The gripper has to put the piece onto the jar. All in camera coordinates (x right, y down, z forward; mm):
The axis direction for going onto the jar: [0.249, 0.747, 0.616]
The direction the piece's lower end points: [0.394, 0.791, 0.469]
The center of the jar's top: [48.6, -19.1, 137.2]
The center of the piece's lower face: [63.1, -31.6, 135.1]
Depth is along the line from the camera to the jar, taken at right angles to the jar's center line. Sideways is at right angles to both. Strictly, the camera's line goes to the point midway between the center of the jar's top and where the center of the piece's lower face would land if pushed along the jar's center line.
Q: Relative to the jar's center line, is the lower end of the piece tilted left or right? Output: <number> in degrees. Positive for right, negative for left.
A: 11.0
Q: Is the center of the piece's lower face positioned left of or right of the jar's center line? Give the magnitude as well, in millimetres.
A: Right, 14.2 mm
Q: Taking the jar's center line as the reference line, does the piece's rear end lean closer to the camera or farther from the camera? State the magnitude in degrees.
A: Farther, 5.2°
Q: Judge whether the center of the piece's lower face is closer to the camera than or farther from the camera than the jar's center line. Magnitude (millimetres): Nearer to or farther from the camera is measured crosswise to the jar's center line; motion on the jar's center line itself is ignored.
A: Farther, 11.1 mm
